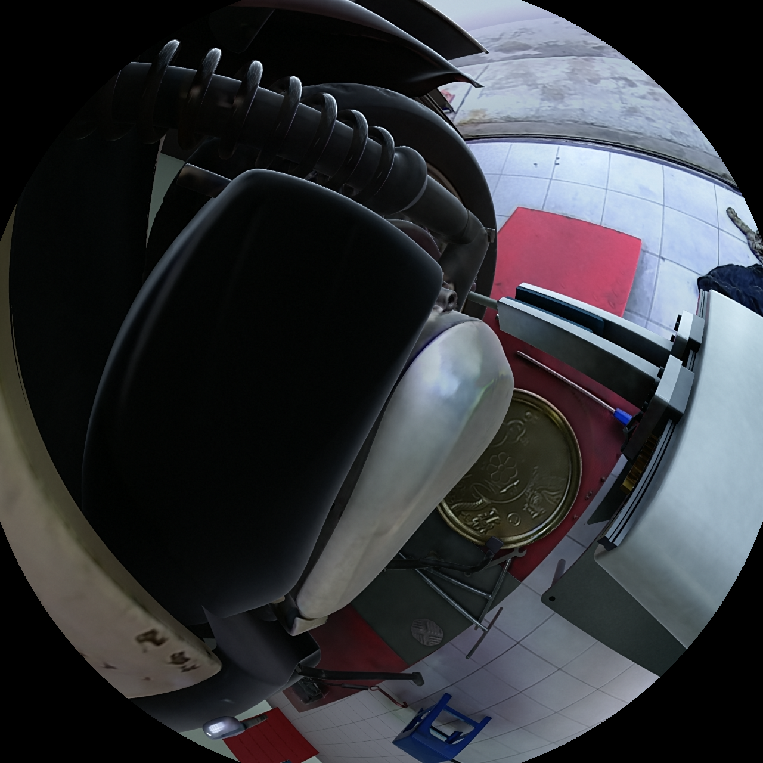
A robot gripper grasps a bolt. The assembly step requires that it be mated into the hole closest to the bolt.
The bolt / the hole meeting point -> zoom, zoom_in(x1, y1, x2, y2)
zoom_in(430, 250, 530, 350)
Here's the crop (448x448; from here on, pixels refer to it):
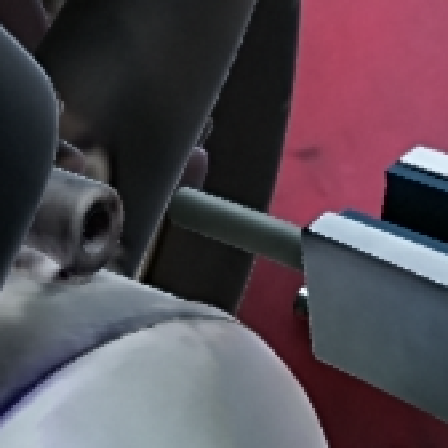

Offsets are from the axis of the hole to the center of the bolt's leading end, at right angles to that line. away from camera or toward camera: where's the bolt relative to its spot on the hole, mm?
away from camera, 2 mm

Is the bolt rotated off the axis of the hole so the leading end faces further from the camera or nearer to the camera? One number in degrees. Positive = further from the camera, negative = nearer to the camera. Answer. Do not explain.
11

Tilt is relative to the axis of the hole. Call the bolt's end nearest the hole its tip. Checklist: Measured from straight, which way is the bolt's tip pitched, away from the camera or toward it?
The tip is pitched 11° away from the camera.

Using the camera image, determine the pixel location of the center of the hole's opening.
(96, 232)

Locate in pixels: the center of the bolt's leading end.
(179, 205)

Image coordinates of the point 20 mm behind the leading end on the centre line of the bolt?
(280, 241)

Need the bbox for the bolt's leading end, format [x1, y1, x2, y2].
[165, 186, 193, 224]

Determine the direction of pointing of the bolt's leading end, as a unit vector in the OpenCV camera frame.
[-0.49, -0.46, 0.74]

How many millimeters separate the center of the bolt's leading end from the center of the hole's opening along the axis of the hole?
11 mm

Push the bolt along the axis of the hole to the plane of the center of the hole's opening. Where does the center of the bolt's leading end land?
(121, 185)
